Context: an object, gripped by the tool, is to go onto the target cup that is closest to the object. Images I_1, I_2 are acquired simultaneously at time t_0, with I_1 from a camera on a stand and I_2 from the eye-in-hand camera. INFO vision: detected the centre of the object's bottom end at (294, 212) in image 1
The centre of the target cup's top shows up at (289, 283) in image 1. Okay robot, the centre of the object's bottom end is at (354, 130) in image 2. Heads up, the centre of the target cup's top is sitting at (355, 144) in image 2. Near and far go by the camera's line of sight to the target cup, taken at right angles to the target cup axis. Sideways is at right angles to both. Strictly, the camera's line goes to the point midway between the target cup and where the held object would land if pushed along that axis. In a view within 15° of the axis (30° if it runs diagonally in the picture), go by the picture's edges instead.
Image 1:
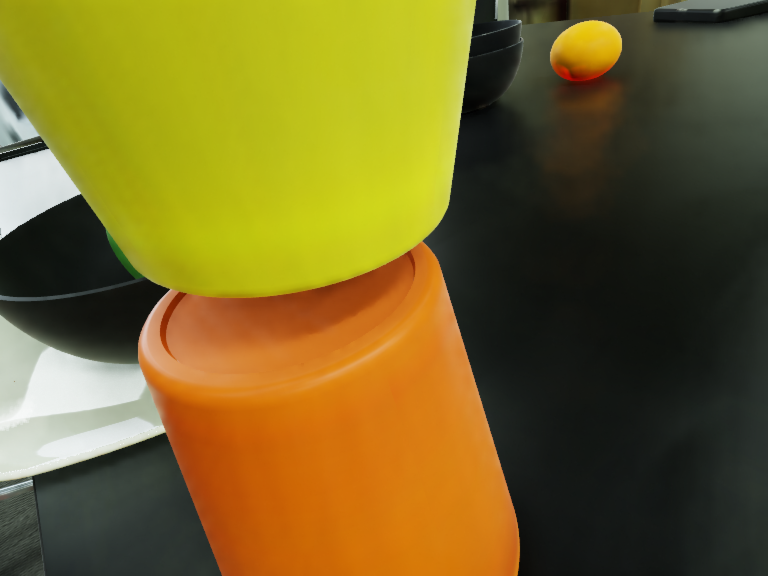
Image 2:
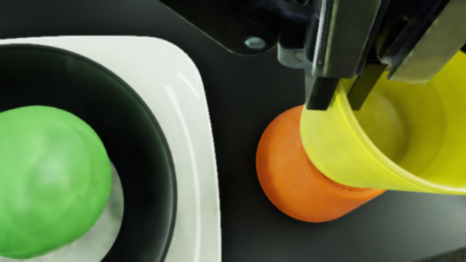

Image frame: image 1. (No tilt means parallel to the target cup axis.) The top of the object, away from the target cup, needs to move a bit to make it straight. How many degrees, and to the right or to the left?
4° to the left

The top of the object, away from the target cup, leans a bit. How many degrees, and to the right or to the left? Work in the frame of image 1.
4° to the right

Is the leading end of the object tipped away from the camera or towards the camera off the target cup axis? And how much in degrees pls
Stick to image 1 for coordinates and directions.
3° away

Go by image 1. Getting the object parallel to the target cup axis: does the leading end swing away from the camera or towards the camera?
towards

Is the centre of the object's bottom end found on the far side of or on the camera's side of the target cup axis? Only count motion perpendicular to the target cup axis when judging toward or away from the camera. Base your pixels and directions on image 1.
far side

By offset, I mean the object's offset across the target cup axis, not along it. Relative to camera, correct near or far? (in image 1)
Near
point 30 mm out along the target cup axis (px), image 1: (231, 113)
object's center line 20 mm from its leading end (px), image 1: (267, 94)
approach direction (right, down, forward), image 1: [0.17, 0.83, 0.53]
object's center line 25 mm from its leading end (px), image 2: (376, 117)
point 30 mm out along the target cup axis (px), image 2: (376, 135)
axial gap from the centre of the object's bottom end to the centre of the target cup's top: 11 mm
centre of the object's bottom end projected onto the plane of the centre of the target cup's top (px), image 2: (347, 134)
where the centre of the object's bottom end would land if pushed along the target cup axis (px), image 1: (310, 265)
